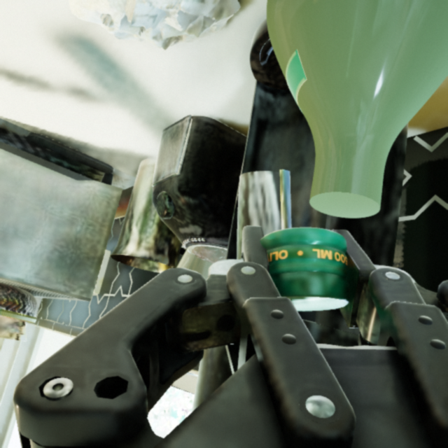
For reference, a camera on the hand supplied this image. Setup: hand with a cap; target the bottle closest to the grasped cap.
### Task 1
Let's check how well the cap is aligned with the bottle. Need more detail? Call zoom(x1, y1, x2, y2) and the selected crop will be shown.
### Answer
zoom(170, 130, 400, 360)
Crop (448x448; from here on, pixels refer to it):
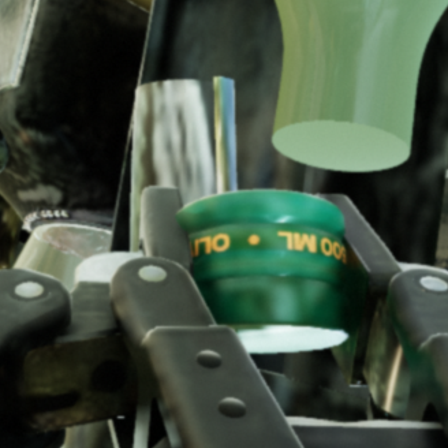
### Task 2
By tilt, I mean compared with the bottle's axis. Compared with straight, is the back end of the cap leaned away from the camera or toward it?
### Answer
Toward the camera
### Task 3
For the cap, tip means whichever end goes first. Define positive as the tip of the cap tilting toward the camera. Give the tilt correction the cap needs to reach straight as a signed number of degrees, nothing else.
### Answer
2
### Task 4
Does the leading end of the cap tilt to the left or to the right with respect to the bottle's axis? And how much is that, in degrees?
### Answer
left, 10 deg
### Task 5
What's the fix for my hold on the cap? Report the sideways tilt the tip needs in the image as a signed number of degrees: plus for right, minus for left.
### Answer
10°
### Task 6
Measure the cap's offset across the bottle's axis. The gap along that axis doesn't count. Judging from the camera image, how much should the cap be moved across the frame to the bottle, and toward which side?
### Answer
13 mm toward the right
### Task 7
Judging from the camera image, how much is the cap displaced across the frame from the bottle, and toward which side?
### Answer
13 mm toward the left
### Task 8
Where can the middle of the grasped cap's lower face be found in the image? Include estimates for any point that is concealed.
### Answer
(256, 215)
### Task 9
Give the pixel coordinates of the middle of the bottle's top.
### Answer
(339, 147)
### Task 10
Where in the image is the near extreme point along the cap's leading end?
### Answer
(256, 186)
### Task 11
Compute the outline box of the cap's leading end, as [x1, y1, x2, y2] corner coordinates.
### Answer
[173, 186, 343, 238]
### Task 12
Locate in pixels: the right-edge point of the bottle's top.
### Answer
(409, 156)
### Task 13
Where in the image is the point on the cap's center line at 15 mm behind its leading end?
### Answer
(259, 294)
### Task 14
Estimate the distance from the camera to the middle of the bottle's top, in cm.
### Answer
16.3 cm
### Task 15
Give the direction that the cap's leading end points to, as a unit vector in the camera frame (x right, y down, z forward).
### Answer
[0.03, -0.94, 0.35]
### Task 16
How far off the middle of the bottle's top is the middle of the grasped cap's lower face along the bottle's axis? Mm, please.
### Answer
16 mm
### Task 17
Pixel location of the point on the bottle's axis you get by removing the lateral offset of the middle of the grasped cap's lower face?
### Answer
(329, 227)
